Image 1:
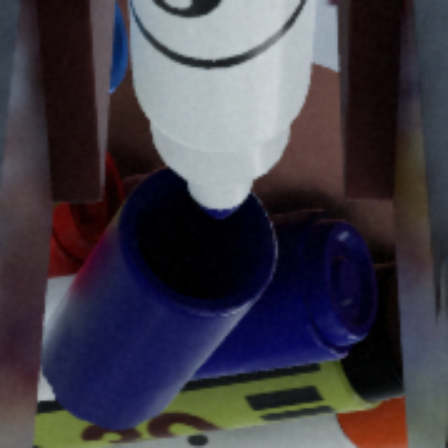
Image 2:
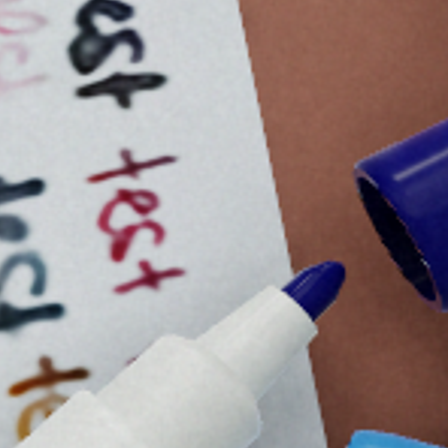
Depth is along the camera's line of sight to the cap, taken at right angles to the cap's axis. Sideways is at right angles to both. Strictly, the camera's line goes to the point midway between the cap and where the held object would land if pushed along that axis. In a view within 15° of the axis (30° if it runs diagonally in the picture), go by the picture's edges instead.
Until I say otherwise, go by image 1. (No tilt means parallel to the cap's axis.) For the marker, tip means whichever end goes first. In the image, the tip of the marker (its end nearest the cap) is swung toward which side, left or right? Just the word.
right

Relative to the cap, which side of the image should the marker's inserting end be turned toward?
Left

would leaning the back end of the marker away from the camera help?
yes
